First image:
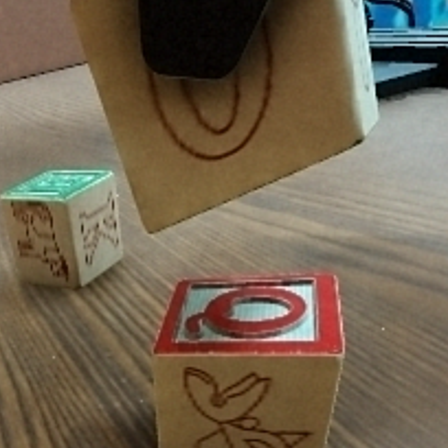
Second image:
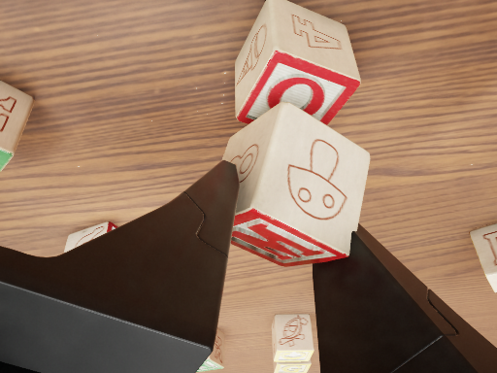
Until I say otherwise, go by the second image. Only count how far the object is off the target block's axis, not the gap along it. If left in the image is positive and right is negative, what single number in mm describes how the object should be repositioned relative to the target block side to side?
-1.4 mm
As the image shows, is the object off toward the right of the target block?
No
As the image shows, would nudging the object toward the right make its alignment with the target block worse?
No
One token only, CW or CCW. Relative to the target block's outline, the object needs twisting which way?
CCW
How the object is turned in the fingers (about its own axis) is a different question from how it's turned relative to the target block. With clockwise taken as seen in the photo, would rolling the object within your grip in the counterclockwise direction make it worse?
No
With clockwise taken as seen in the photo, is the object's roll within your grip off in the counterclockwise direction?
No
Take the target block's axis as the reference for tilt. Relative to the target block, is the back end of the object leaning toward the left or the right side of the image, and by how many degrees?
Toward the left side, 19 degrees
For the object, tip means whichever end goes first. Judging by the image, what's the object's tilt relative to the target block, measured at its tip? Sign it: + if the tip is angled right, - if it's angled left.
19°
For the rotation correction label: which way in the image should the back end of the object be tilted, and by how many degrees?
Right, 19°
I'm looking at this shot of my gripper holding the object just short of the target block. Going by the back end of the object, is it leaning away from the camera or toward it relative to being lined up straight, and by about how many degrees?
Away from the camera, 10°
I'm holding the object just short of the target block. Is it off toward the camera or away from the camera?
It's off toward the camera.
